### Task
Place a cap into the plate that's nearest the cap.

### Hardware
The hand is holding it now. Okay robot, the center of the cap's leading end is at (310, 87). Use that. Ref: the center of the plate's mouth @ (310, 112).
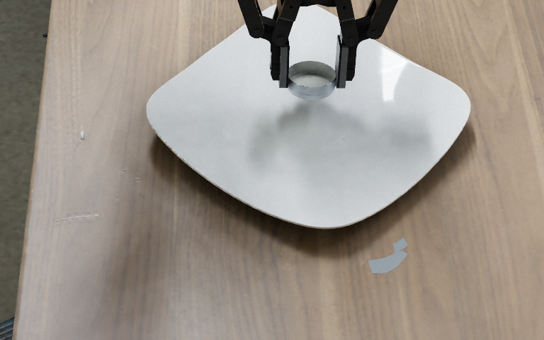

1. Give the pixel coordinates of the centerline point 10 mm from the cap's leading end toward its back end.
(311, 77)
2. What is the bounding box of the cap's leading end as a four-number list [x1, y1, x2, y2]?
[287, 75, 334, 100]
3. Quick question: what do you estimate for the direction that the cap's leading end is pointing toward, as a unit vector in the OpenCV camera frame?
[-0.04, 0.81, 0.59]
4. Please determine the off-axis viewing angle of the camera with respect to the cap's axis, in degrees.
57
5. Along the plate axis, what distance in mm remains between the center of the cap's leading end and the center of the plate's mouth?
7.2 mm
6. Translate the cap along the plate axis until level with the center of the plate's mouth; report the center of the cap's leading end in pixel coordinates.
(310, 94)
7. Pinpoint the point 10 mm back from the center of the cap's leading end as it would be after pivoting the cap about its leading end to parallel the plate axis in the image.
(311, 78)
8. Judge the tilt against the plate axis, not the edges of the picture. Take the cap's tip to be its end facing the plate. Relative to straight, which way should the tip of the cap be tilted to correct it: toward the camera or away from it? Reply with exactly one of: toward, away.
away
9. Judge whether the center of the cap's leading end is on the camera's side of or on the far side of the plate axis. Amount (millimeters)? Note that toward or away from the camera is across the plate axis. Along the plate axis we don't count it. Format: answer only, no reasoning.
20.9 mm to the far side
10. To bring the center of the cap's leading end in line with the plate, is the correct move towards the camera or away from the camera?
towards
